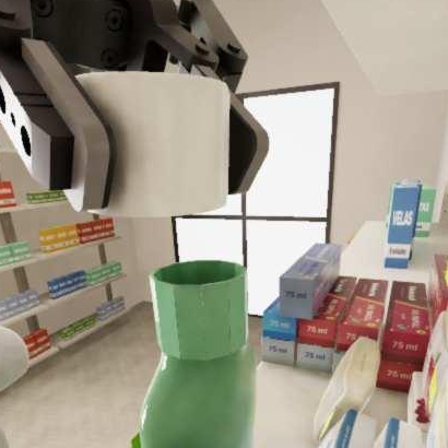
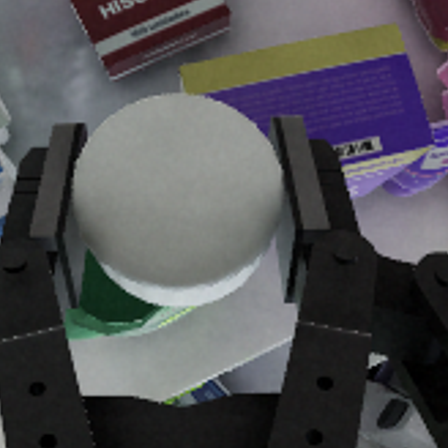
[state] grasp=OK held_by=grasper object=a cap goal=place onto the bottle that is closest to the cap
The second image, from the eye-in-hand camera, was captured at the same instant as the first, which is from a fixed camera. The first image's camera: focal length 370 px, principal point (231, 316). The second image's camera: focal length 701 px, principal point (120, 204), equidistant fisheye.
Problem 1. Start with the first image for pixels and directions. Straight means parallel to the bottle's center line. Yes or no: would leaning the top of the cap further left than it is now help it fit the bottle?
yes

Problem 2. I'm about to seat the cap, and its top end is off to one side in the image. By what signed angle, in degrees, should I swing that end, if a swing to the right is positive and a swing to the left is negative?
-2°

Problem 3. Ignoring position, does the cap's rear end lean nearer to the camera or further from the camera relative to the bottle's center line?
Nearer

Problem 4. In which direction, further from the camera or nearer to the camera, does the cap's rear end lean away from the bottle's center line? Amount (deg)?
4° nearer

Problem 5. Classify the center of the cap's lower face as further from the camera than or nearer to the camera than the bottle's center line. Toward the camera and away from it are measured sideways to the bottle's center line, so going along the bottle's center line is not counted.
Nearer

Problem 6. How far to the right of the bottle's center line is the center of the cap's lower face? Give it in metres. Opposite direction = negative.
-0.0115

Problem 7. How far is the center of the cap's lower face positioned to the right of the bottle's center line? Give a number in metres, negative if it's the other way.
-0.0115
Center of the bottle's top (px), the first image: (198, 271)
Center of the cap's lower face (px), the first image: (158, 204)
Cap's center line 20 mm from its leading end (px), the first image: (153, 131)
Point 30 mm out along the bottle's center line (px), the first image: (192, 189)
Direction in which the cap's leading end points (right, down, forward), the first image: [-0.01, 0.89, 0.45]
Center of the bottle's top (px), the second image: (109, 268)
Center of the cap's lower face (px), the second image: (179, 221)
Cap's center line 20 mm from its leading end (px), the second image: (179, 203)
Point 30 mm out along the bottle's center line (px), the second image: (95, 264)
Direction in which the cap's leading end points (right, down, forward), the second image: [0.09, 0.21, 0.97]
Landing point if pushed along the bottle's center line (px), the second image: (180, 231)
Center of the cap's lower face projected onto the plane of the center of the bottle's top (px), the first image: (167, 288)

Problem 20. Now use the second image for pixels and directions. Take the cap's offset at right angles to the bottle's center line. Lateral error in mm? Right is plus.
19.9 mm

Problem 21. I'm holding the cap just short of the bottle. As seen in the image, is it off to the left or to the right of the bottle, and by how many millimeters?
To the right, 19.9 mm

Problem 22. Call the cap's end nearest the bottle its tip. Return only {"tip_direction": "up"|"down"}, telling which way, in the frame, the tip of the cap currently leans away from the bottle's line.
{"tip_direction": "down"}

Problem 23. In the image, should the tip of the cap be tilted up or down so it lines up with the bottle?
up
